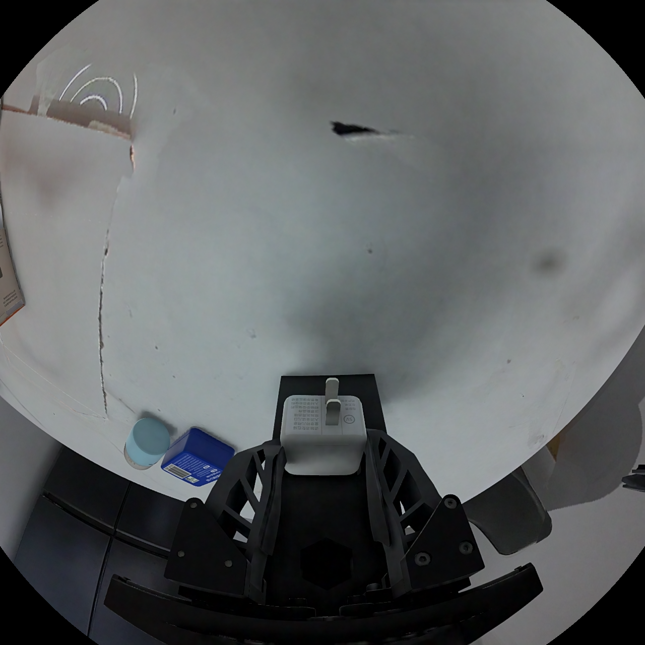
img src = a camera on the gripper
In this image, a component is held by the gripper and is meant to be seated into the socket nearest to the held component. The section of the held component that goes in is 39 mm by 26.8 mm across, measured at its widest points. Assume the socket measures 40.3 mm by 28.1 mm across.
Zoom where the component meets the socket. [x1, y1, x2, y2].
[260, 380, 410, 530]
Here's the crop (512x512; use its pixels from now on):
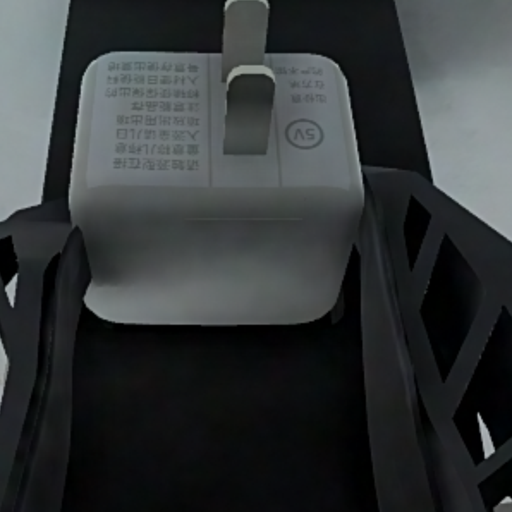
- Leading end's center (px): (208, 261)
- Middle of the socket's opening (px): (220, 257)
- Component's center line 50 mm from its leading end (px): (221, 58)
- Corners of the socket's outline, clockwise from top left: (106, 191), (331, 187), (346, 324), (96, 329)
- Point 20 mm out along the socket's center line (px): (218, 195)
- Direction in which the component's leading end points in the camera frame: [-0.04, 0.86, 0.51]
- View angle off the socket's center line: 29.3°
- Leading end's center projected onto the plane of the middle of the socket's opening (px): (209, 273)
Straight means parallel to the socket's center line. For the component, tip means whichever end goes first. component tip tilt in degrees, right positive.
-3.2
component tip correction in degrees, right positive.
3.2
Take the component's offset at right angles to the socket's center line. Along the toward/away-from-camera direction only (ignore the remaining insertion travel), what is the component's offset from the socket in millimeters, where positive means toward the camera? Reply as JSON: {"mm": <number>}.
{"mm": 3.0}
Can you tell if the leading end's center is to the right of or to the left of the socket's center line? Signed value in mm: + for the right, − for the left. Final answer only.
-2.0
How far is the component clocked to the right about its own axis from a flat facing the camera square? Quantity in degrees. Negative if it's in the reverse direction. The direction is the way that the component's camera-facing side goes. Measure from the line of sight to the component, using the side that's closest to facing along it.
3.8
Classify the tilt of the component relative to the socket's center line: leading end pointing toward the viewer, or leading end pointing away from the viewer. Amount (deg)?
Toward, 1.5°
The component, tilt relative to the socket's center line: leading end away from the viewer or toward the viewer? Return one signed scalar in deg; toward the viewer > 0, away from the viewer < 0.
1.5
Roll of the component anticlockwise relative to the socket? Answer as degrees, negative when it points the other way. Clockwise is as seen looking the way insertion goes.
0.2
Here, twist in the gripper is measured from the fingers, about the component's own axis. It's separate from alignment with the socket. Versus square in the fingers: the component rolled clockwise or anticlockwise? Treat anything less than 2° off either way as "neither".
neither
